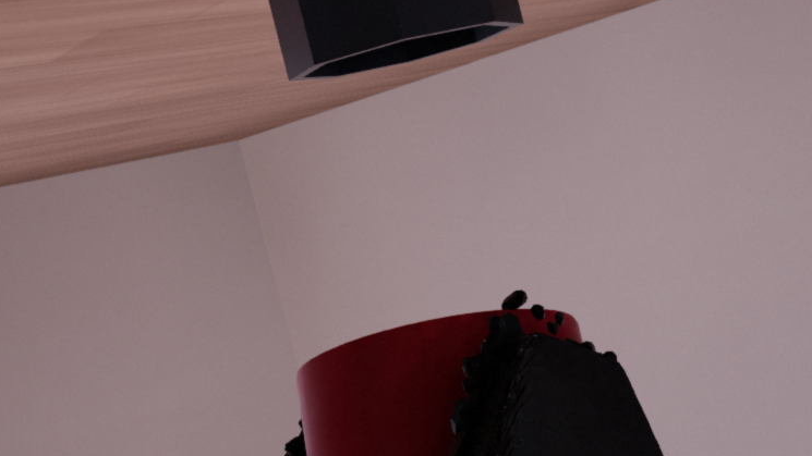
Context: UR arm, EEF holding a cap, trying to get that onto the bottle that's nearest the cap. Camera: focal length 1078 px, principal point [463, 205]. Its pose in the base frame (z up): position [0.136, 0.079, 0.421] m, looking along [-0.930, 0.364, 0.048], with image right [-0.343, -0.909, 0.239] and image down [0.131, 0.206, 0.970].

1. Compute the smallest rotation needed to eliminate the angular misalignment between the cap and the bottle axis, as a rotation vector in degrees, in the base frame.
[-6, -21, 0]
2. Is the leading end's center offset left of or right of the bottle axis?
left
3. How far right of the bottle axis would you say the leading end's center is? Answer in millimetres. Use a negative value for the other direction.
-4.6
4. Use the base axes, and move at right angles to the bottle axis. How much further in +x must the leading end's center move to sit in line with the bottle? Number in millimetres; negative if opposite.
-1.9
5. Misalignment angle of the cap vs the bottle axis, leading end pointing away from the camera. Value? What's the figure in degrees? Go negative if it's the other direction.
21
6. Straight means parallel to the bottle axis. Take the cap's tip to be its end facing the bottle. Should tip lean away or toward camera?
toward
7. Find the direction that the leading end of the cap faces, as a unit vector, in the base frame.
[-0.35, 0.10, -0.93]
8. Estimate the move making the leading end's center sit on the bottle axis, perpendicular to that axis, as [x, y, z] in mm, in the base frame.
[-1.9, -4.2, 0.0]
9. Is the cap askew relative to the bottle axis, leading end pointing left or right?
right
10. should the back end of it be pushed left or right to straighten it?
right
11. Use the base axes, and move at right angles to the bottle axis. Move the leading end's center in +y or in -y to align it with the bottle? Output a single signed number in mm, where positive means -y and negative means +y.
4.2
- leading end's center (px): [437, 349]
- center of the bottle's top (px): [406, 52]
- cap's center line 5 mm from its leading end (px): [446, 393]
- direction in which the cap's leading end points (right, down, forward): [-0.19, -0.93, 0.32]
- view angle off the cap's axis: 78°
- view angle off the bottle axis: 84°
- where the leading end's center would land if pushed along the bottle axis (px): [365, 62]
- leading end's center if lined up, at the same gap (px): [477, 339]
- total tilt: 22°
